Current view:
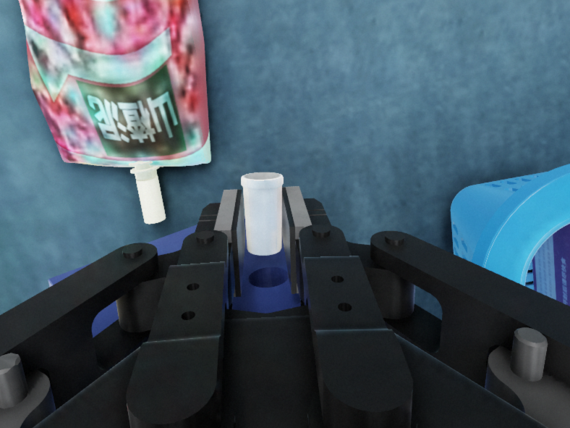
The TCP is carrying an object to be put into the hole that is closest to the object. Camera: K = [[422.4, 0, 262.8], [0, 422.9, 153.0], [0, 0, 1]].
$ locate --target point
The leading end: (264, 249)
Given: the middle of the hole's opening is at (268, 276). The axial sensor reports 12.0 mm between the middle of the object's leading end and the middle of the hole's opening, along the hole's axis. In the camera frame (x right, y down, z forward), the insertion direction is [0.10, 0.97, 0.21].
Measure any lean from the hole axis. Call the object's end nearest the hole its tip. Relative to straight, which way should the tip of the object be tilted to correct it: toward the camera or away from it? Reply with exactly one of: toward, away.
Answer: away
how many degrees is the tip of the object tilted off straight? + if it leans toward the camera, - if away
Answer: +4°
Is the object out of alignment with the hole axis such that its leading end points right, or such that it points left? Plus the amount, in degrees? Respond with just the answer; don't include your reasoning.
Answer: left, 4 deg
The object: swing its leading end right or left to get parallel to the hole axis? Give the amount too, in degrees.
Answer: right, 4 deg
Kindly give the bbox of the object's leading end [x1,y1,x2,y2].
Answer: [247, 243, 281, 256]
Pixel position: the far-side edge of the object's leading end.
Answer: (263, 243)
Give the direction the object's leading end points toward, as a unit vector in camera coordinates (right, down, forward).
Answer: [0.03, 0.99, 0.15]
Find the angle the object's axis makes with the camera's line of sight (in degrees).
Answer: 69 deg
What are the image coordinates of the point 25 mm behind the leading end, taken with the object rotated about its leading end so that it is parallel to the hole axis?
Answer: (257, 184)
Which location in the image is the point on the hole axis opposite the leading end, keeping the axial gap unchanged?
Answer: (265, 247)
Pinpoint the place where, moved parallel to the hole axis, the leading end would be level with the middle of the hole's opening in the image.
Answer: (267, 279)
